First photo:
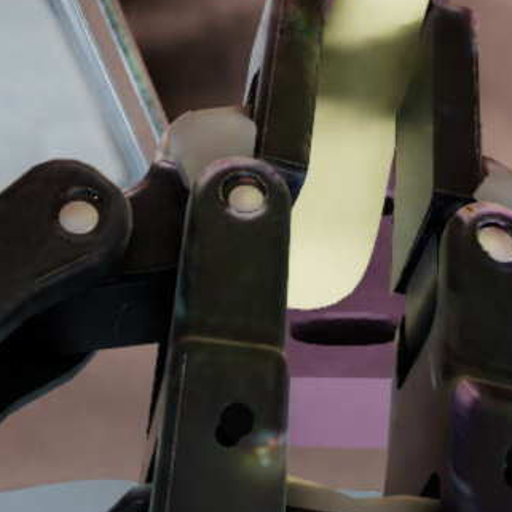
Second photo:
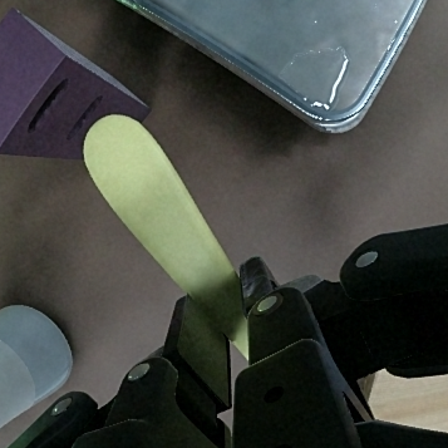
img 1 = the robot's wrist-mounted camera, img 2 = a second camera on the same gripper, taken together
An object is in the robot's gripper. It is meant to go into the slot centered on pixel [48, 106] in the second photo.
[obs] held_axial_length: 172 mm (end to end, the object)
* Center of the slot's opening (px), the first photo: (346, 328)
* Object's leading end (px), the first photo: (290, 302)
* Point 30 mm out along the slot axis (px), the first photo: (336, 251)
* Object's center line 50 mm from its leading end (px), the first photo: (343, 134)
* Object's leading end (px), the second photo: (97, 121)
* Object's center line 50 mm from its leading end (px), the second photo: (191, 257)
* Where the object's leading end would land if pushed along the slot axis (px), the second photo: (55, 81)
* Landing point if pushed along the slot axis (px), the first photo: (300, 354)
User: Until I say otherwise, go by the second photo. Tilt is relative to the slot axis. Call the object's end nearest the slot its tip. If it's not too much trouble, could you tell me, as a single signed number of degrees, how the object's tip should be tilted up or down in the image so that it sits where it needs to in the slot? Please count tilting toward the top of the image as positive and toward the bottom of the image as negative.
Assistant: -14°
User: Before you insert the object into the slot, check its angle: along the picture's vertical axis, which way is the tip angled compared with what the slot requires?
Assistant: Up
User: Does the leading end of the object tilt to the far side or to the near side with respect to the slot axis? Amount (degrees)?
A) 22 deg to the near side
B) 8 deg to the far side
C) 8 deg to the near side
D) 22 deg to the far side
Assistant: C
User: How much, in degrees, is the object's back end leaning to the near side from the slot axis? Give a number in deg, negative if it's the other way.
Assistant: -8
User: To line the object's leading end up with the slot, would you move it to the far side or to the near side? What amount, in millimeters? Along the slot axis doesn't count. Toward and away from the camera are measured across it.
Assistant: Far side, 7.4 mm
